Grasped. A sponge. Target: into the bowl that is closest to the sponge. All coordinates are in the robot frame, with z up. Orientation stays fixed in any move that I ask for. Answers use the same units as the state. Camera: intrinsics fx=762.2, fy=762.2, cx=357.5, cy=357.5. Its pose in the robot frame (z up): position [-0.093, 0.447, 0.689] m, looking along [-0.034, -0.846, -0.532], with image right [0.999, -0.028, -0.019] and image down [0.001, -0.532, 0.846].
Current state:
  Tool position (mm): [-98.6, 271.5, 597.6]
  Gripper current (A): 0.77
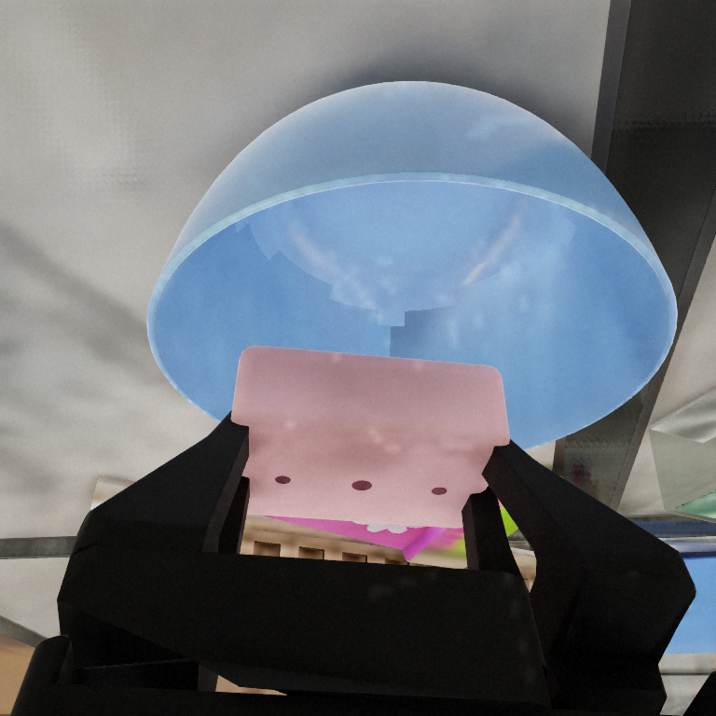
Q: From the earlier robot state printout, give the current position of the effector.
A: [-98.6, 271.5, 597.6]
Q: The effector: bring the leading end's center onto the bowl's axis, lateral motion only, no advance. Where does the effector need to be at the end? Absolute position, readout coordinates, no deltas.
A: [-86.4, 256.7, 597.6]
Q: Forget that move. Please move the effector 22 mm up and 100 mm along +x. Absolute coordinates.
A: [1.4, 271.5, 619.6]
